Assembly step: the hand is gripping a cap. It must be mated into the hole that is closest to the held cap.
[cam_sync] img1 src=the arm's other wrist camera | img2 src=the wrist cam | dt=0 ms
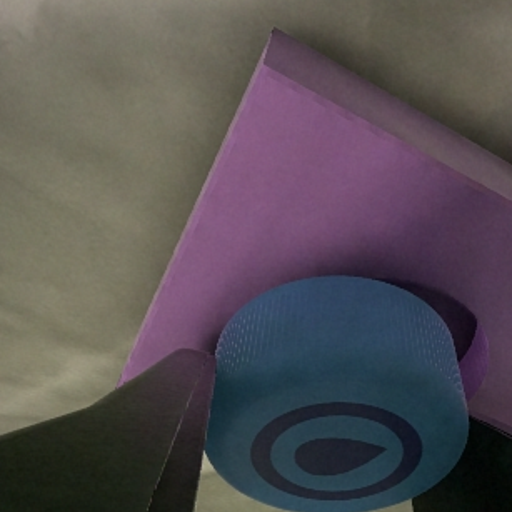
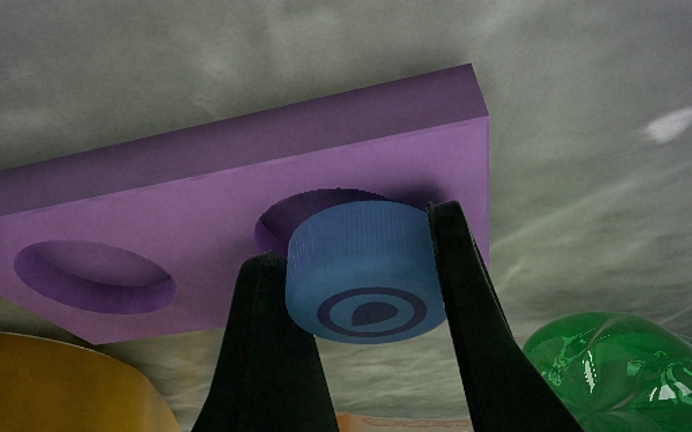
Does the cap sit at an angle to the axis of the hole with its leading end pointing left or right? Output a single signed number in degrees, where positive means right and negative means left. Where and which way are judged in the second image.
1
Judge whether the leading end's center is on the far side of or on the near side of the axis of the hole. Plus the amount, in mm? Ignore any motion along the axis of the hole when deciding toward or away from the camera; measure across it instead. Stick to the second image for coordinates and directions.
near side, 0.4 mm
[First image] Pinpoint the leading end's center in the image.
[337, 367]
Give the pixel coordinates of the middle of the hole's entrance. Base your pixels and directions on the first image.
[372, 370]
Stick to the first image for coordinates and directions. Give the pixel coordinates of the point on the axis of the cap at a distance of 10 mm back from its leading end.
[337, 427]
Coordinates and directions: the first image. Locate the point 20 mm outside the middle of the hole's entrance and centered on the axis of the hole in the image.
[382, 493]
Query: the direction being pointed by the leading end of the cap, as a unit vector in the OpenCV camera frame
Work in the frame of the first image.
[-0.06, -0.64, 0.76]
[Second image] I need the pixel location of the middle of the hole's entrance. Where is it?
[336, 242]
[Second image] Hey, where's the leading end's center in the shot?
[368, 252]
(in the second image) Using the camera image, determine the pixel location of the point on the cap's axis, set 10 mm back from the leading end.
[370, 295]
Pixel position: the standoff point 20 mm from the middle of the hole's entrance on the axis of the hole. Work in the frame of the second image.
[337, 331]
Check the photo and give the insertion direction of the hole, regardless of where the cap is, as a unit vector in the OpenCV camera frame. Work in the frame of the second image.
[-0.02, -0.79, 0.61]
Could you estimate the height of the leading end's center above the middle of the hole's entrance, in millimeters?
3.1 mm
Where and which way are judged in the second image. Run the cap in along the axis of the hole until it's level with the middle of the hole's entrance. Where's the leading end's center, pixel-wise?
[367, 240]
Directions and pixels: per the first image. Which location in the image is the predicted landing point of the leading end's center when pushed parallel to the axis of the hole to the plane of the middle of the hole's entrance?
[337, 352]
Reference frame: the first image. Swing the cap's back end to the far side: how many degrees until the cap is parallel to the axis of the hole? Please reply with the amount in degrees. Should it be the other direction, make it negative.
-1
